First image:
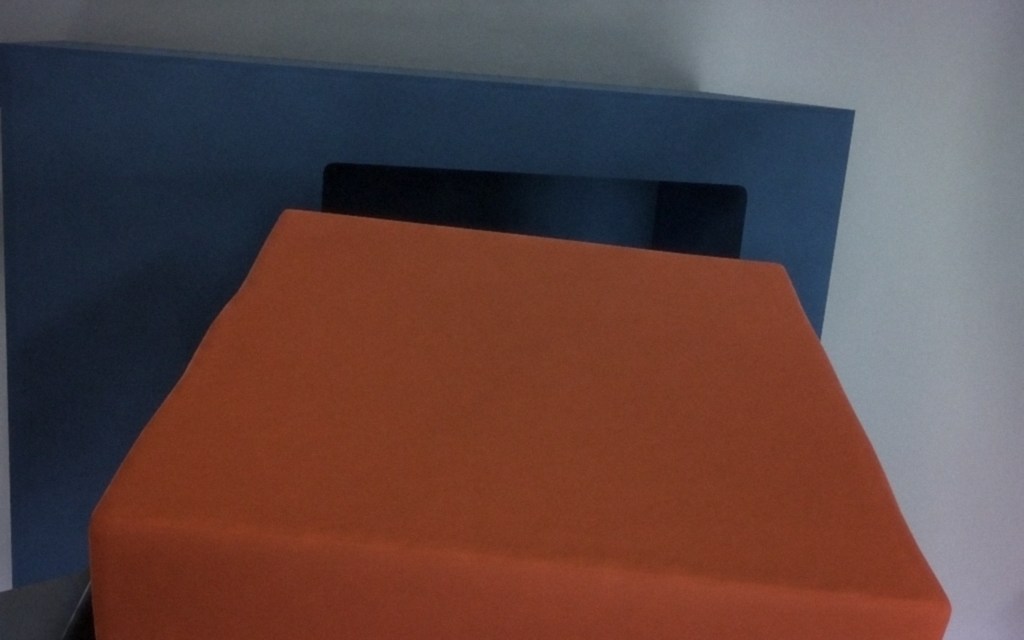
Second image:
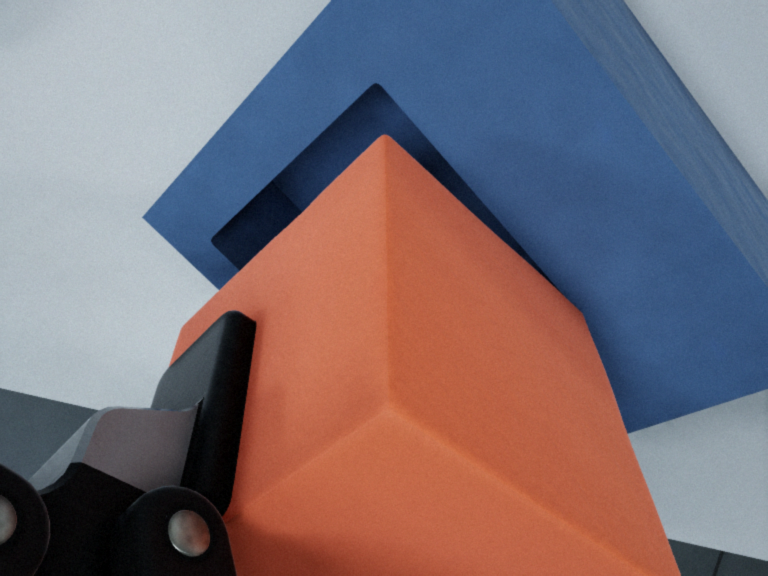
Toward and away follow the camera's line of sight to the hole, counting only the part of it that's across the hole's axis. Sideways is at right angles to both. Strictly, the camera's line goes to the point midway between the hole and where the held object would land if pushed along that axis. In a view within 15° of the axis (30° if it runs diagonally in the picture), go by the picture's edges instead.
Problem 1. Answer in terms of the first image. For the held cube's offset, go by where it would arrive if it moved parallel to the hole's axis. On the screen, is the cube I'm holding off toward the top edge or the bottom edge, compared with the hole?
bottom
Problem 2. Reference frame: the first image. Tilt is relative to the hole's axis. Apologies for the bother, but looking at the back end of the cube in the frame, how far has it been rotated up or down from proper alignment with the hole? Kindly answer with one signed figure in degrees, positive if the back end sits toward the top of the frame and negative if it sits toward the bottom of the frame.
-12°
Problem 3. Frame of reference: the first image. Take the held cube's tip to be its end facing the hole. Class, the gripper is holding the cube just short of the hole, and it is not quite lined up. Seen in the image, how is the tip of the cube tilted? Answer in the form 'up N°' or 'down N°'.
up 12°
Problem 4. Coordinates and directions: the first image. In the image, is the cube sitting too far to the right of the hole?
No
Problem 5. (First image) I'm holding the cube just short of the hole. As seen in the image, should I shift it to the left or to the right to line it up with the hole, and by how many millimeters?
To the right, 6.4 mm
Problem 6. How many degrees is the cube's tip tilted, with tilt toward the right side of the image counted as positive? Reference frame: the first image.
16°
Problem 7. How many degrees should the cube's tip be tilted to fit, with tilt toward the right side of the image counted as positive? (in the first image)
-16°
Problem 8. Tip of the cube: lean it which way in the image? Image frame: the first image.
Left
